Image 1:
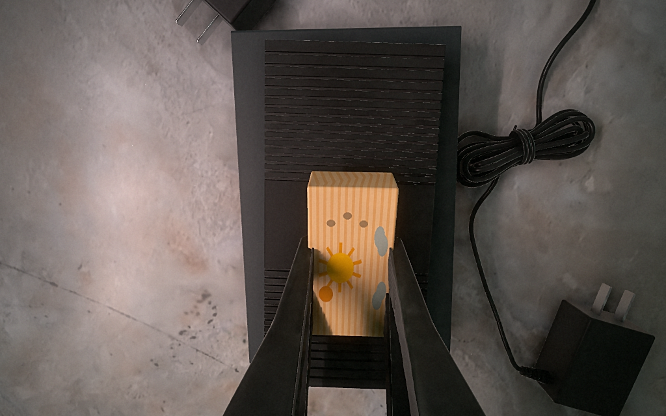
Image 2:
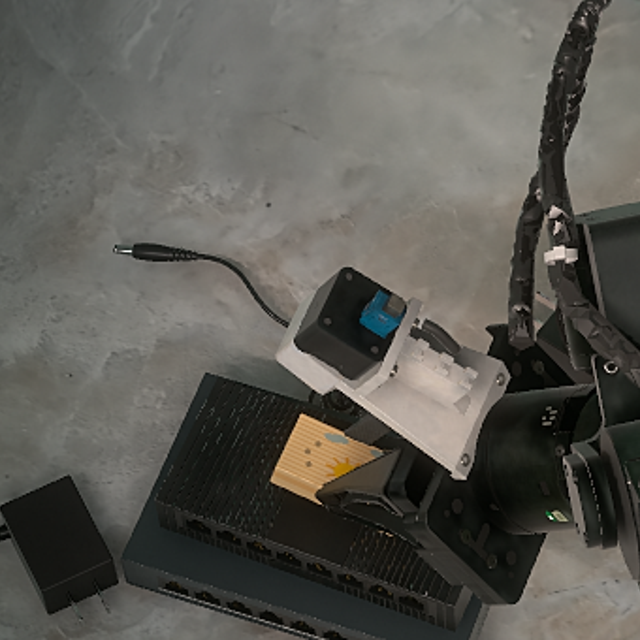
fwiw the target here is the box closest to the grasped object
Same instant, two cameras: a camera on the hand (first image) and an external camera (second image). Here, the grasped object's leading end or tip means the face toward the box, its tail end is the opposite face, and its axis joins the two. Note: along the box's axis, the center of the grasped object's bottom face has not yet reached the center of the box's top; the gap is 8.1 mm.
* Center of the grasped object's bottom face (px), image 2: [343, 482]
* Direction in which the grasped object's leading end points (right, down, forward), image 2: [-0.24, 0.44, 0.87]
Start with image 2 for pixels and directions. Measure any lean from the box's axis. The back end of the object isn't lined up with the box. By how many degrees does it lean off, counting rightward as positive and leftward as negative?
+11.9°
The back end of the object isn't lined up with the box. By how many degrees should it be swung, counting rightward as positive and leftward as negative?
-11.9°
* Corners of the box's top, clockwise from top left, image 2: [218, 374], [512, 476], [454, 607], [153, 500]
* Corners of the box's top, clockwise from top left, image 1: [263, 38], [447, 43], [421, 392], [263, 385]
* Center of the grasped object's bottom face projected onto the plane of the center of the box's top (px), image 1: [349, 239]
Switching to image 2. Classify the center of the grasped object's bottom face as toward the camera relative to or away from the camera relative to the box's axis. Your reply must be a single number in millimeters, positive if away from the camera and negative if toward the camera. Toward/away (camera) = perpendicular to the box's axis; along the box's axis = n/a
-2
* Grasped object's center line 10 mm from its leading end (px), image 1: [349, 258]
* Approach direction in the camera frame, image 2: [-0.02, 0.53, 0.85]
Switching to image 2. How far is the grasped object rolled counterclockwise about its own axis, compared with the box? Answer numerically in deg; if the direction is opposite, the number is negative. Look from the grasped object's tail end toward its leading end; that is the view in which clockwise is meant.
0.8
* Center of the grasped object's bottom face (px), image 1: [349, 244]
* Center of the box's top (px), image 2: [333, 488]
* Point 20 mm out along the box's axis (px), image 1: [349, 240]
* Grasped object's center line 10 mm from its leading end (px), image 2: [347, 473]
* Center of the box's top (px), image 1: [348, 227]
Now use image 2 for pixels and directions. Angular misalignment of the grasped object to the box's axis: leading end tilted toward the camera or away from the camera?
Away
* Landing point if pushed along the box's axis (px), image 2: [344, 491]
